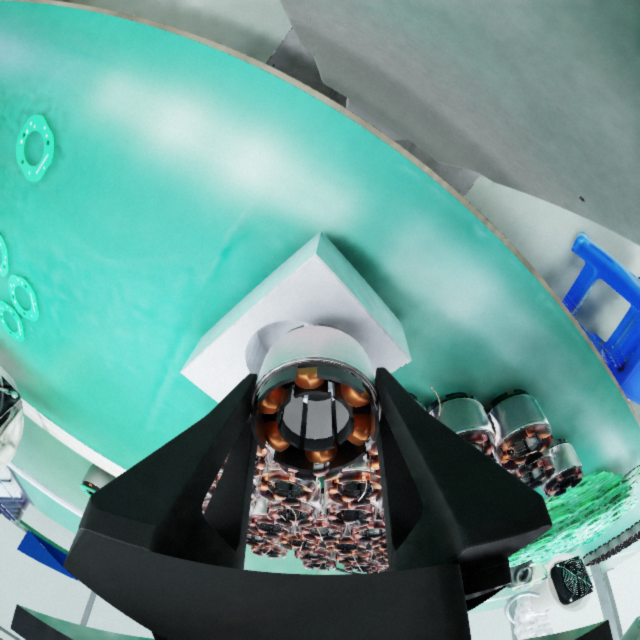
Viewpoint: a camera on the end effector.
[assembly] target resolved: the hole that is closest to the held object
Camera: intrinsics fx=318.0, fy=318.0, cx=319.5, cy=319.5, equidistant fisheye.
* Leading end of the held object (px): (317, 368)
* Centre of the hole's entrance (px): (293, 363)
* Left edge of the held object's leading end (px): (269, 360)
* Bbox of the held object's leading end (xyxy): [269, 323, 364, 406]
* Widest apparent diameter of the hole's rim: 100 px
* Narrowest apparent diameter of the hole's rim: 77 px
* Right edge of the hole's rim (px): (343, 371)
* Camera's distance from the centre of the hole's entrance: 14.8 cm
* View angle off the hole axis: 40°
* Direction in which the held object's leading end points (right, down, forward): [0.01, -0.34, 0.94]
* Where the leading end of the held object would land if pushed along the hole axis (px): (318, 354)
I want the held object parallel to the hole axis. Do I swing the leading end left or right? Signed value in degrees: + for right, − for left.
1
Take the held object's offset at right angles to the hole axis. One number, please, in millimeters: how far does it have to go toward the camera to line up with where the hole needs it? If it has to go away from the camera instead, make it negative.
-7.4 mm
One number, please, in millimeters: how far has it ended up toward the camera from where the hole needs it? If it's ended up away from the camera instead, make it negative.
+7.4 mm
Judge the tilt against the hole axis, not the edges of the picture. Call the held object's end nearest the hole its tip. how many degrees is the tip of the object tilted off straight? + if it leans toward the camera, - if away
-12°
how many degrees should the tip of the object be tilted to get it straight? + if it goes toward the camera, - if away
+12°
